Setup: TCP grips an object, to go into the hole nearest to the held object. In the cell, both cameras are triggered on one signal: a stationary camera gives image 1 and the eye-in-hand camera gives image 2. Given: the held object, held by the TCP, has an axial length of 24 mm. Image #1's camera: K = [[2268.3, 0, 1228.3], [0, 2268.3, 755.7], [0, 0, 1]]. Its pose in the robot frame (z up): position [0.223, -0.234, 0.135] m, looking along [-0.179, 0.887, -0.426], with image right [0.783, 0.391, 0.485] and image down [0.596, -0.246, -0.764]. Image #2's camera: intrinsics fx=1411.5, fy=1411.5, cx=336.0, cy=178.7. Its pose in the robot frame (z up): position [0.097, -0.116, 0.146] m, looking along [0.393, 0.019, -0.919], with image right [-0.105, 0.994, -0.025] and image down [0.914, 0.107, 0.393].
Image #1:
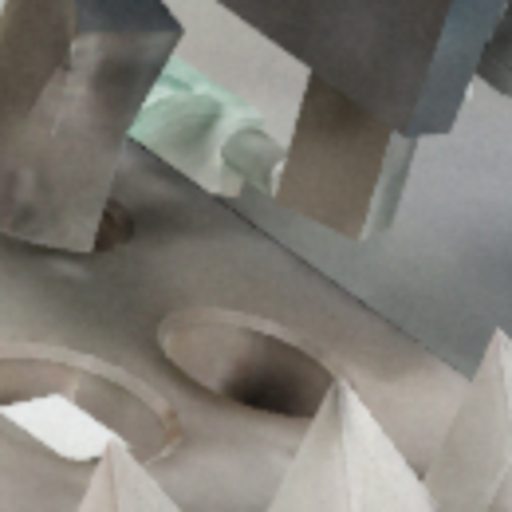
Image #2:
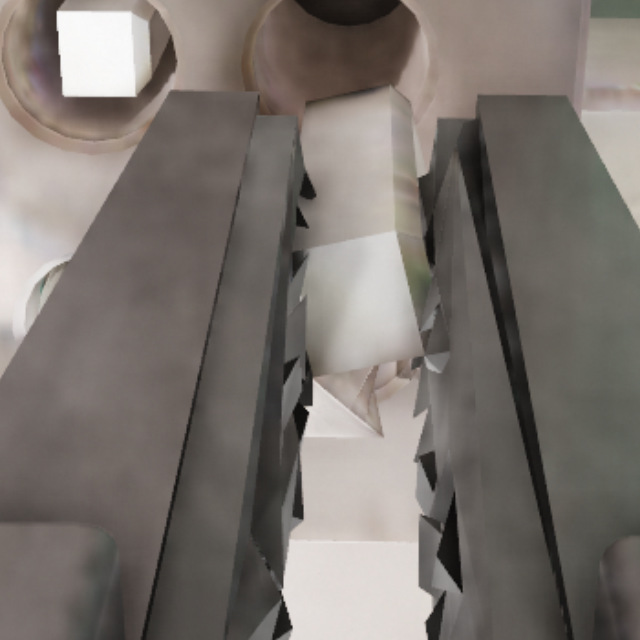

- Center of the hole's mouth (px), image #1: (259, 362)

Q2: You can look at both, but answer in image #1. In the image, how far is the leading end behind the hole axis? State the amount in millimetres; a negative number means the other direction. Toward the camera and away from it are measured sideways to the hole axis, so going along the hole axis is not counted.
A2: 1.3

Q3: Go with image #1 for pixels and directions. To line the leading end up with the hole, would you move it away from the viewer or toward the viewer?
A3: Toward

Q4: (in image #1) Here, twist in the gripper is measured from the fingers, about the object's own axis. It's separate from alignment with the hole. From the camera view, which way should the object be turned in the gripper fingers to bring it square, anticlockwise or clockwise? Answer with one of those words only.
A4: clockwise
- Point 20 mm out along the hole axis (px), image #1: (352, 104)
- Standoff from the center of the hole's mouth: 12.0 mm
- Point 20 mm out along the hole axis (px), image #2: (332, 185)
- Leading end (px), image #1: (337, 212)
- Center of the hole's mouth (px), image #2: (340, 66)

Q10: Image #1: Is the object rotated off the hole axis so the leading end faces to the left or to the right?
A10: Right

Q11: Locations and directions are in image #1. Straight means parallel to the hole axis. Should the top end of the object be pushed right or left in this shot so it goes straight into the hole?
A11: Right.
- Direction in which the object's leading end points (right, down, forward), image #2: [0.03, -0.33, 0.94]
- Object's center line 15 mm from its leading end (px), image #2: (365, 231)
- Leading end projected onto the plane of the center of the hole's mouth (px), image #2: (368, 73)
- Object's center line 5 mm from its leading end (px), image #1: (357, 144)
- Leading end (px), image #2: (367, 138)
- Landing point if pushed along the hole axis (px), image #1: (282, 362)
